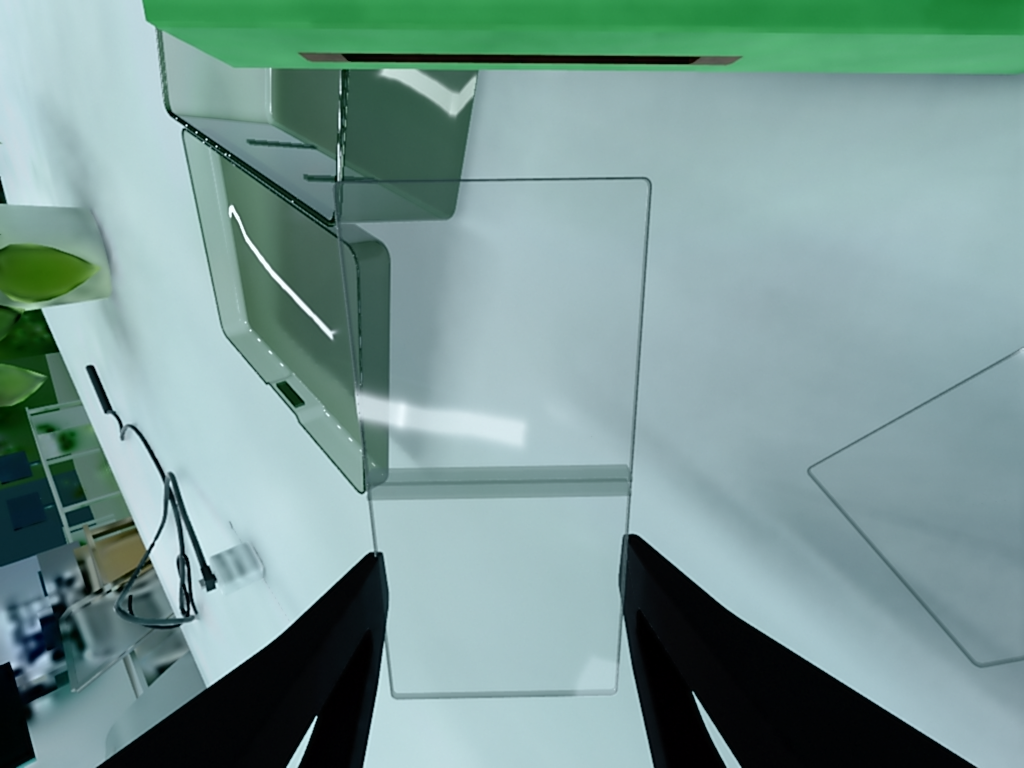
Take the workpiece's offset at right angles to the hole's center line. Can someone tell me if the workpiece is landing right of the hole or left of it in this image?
It's landing left of it.
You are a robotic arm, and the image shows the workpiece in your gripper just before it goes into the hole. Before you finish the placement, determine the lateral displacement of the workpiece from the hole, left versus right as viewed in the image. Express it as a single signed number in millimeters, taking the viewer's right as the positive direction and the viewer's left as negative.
-4.6 mm
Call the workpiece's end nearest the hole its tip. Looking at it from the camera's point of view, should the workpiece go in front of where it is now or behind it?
behind
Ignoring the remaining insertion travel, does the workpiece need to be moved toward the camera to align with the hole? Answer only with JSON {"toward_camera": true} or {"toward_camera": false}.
{"toward_camera": false}
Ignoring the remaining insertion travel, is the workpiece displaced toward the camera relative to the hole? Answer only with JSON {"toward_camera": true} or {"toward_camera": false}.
{"toward_camera": true}
